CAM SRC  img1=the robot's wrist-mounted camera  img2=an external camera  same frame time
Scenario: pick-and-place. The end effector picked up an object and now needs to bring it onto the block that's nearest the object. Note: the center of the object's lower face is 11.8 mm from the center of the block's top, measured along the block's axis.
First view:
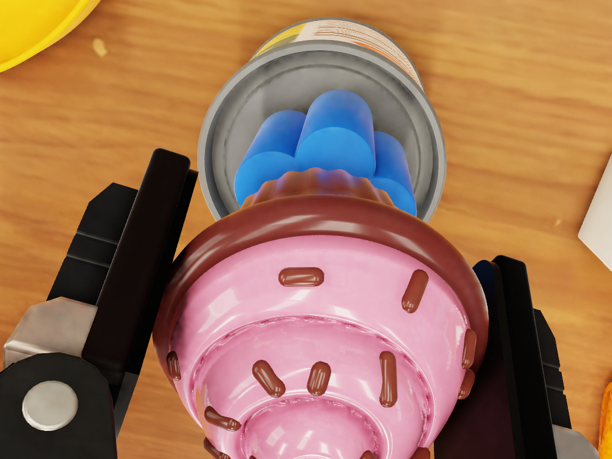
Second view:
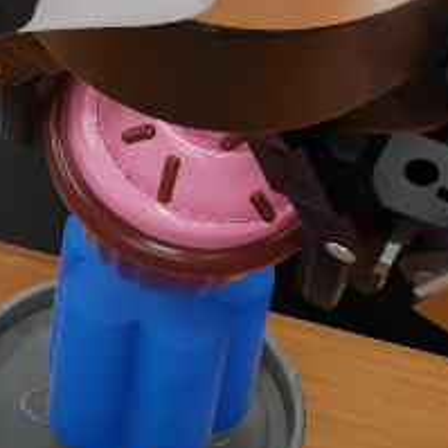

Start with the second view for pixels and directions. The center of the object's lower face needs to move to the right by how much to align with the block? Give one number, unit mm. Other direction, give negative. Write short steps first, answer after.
Leading end at [173, 217], block at [163, 262]
Gap along the axis ≈ 11.8 mm
Pushed straight on, it lands at [165, 262]
Its miss has a component of 2.0 px to the right
Scale that way ≈ 5.73 px/mm
Offset = 2.0 / 5.73 = 0.3 mm
=> -0.3
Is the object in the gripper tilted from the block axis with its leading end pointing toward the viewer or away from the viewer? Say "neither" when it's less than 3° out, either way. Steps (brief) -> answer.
If it were straight, the object would be seen about 43° from end-on
It's seen about 32° from end-on
Its back end leans 43 - 32 = 11° toward the viewer, so its leading end points away from the viewer
=> away
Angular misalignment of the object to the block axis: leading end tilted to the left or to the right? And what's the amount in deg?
left, 4°
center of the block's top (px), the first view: [320, 217]
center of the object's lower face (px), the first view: [318, 241]
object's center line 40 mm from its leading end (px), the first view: [320, 412]
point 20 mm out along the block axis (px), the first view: [314, 260]
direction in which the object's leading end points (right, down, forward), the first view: [0.01, -0.58, 0.82]
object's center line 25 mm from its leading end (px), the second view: [196, 142]
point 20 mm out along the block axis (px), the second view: [176, 185]
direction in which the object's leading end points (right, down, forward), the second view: [-0.18, 0.49, 0.85]
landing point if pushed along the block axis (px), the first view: [322, 217]
